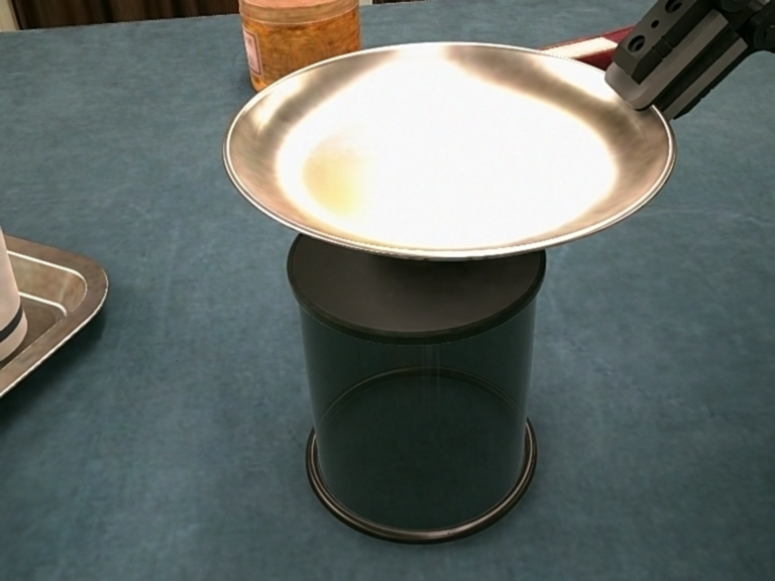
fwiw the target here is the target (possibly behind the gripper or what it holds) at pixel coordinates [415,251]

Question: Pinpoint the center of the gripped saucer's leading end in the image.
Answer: x=445, y=164
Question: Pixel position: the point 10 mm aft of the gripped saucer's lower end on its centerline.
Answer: x=445, y=137
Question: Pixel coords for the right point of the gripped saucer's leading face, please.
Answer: x=612, y=161
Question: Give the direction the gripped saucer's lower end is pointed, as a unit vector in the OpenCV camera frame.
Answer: [0.04, 0.79, 0.61]
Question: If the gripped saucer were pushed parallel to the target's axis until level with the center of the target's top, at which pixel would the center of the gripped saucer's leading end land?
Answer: x=445, y=222
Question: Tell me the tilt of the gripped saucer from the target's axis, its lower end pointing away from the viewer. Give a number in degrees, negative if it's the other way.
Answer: 0.2
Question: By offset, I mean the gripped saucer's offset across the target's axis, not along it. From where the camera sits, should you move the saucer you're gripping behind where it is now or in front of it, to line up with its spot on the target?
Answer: In front
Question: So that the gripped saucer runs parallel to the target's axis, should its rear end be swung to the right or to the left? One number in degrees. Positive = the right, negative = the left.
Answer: -0.7
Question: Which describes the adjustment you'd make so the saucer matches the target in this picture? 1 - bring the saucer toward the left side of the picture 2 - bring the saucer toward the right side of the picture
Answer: 1
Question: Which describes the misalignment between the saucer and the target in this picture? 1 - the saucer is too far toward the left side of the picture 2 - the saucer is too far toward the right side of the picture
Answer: 2
